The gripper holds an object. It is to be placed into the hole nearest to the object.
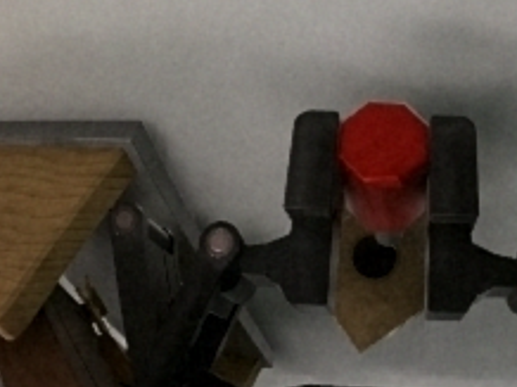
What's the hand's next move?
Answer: Tilt the object's tail end 5° to the left and 9° toward the bottom of the picture, pivoting on its leading end. Move the object 5.2 mm to the left and 4.3 mm toward the bottom of the picture. Then guide it straight in.
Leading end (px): (388, 235)
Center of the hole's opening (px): (374, 256)
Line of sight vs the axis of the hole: 9°

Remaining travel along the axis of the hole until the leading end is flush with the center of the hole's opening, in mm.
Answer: Can't tell exactly from nearly end-on: probably 0 to 17 mm. A look from the side would settle it.
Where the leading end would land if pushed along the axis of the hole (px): (393, 241)
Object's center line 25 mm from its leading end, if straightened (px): (377, 219)
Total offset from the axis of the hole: 6.7 mm
